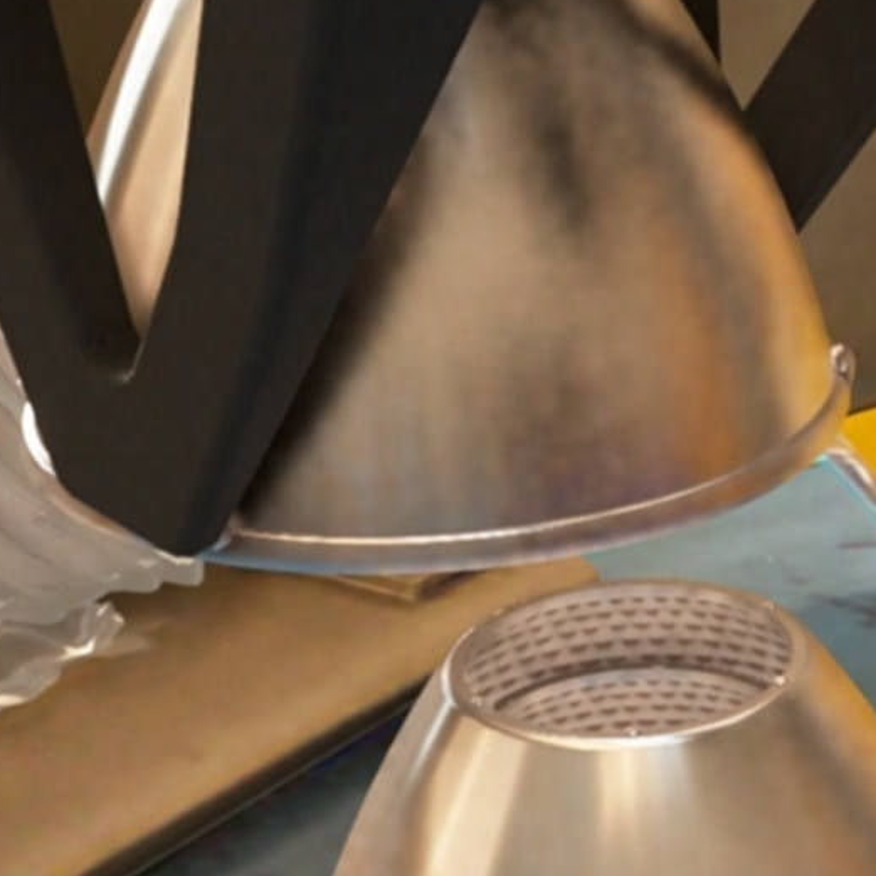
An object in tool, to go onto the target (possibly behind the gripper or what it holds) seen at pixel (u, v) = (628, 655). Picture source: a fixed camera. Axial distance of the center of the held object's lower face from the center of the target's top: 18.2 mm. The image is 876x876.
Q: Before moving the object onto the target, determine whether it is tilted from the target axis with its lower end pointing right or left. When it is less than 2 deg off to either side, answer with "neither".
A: neither

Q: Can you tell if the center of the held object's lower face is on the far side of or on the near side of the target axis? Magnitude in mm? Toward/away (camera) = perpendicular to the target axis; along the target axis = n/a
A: 14 mm to the far side

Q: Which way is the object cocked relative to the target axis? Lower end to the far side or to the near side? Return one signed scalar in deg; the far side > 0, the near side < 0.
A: -1

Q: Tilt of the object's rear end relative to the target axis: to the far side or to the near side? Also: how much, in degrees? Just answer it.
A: 1 deg to the far side

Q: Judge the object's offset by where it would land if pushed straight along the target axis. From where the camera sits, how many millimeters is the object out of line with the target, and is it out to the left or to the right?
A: 14 mm, to the left

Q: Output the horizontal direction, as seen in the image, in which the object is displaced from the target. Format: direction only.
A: left

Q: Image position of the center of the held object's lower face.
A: (439, 411)

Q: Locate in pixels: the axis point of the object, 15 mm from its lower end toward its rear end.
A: (426, 244)

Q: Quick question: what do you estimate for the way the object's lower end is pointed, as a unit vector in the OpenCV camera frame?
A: [0.02, 0.88, 0.47]

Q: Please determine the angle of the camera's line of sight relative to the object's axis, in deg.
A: 70

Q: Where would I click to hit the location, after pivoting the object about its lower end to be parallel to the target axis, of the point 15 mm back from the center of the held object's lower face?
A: (422, 246)

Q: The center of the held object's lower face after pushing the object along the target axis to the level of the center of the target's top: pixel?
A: (459, 600)

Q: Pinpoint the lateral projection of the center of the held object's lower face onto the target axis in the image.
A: (613, 460)
